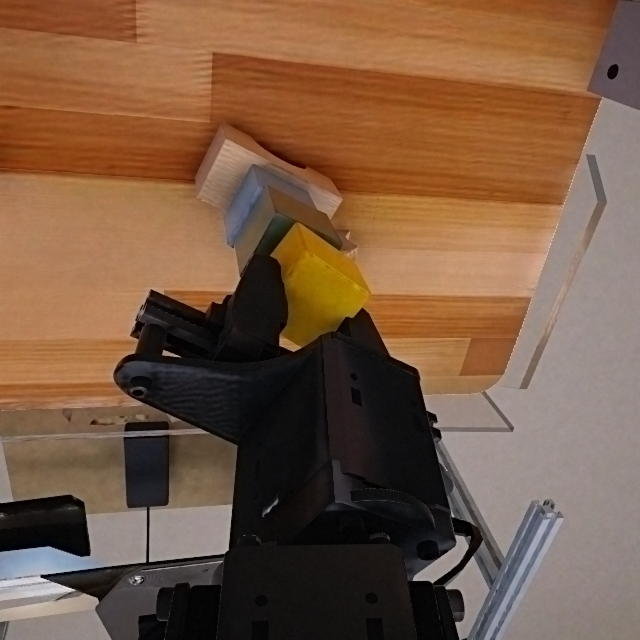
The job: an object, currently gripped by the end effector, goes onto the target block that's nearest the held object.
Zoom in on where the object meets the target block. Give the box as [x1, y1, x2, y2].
[170, 120, 400, 350]
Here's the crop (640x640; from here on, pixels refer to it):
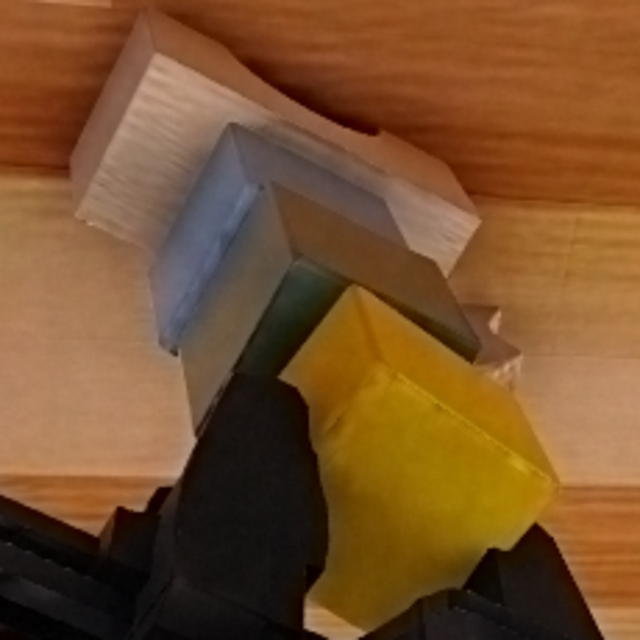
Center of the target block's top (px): (340, 392)
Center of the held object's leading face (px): (368, 421)
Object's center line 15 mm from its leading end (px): (383, 470)
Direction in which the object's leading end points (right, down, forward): [-0.15, -0.48, 0.86]
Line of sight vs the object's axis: 25°
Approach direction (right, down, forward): [-0.20, -0.53, 0.82]
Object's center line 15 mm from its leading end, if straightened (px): (389, 477)
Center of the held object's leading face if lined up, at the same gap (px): (345, 408)
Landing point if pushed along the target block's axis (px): (362, 406)
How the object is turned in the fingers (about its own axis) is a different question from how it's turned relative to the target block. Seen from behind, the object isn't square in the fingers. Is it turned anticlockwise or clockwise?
clockwise
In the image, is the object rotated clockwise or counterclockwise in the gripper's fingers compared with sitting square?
clockwise
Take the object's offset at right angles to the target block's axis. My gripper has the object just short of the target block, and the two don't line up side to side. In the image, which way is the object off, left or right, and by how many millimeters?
Right, 2 mm
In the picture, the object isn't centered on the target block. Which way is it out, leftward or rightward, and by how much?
Rightward, 2 mm
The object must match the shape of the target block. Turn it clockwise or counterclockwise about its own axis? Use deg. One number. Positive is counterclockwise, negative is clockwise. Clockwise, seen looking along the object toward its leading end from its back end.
8
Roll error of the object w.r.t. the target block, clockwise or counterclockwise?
Clockwise
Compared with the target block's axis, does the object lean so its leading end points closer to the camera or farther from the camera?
Farther
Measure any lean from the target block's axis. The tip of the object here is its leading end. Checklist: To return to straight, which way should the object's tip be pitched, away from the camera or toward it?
The tip should be pitched 5° toward the camera.
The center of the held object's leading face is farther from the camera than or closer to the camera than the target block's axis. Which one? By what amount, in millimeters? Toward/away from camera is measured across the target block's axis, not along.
3 mm farther
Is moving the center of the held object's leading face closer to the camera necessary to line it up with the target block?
Yes
